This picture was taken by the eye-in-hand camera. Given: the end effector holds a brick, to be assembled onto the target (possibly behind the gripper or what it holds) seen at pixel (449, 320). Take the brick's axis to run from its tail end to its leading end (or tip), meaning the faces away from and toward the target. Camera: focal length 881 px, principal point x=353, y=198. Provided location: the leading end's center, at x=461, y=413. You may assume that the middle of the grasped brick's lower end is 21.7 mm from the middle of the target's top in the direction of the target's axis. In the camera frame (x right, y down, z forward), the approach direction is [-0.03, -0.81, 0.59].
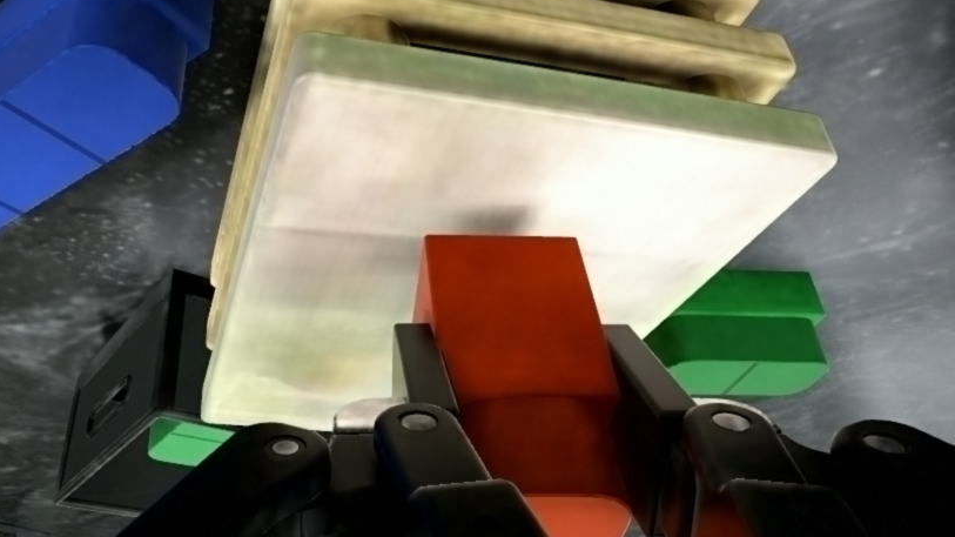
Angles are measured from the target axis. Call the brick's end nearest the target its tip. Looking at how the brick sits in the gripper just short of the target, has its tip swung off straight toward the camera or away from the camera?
Its tip has swung 11° away from the camera.

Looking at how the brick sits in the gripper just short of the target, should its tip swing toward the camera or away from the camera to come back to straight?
Its tip should swing 11° toward the camera.

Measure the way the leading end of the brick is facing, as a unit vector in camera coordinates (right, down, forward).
[-0.02, -0.68, 0.73]

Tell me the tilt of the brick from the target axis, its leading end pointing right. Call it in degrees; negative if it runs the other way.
-1

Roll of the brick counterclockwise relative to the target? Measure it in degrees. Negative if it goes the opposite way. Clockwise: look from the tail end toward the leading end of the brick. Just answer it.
11

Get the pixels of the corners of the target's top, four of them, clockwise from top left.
x=294, y=72, x=850, y=157, x=527, y=445, x=196, y=424

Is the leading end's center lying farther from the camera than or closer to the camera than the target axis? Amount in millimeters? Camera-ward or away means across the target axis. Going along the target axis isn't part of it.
8 mm farther

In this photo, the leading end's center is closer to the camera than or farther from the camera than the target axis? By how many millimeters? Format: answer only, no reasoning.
8 mm farther

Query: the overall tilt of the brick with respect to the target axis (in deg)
11

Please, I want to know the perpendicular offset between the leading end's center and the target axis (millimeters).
8
